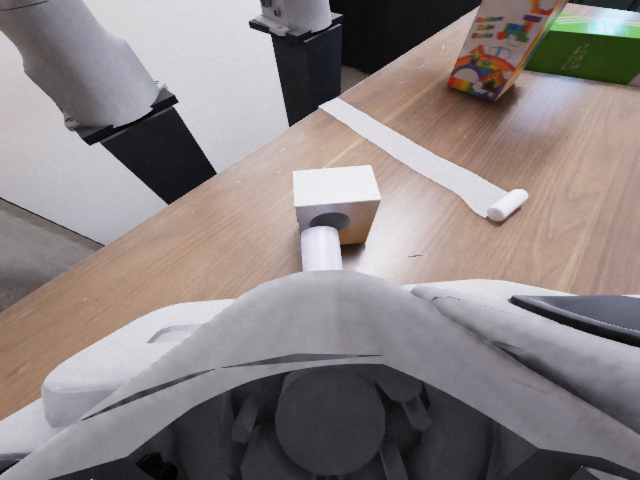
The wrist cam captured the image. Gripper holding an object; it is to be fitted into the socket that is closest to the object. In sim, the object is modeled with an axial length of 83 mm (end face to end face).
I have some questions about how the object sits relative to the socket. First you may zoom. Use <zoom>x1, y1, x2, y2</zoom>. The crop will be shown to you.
<zoom>280, 190, 390, 300</zoom>
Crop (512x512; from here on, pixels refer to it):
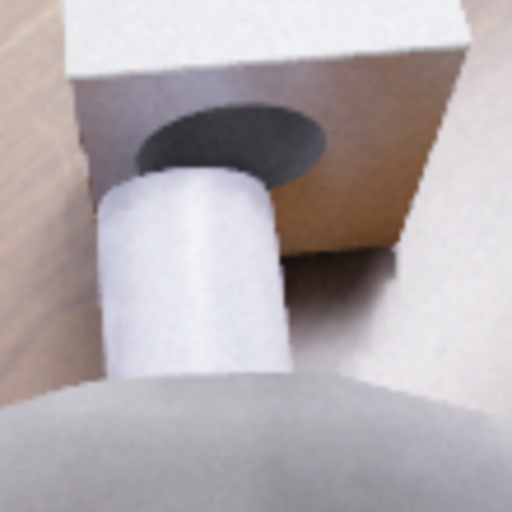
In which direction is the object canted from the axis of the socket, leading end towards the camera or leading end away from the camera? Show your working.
If it were straight, the object would be seen about 59° from end-on
It's seen about 63° from end-on
Its back end leans 63 - 59 = 4° away from the camera, so its leading end points towards the camera
=> Towards
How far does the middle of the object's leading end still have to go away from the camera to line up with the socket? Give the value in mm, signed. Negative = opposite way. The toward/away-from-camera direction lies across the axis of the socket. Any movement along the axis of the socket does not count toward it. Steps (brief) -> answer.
Leading end at (183, 201), socket at (231, 155)
Gap along the axis ≈ 4.2 mm
Pushed straight in, it lands at (181, 183)
Its miss has a component of 22.5 px away from the camera
Scale that way ≈ 2.7 px/mm
Offset = 22.5 / 2.7 = 8.3 mm
=> -8.3
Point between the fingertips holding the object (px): (211, 487)
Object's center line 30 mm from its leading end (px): (196, 341)
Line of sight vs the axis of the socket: 56 degrees
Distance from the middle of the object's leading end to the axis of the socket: 13.6 mm
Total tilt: 5 degrees
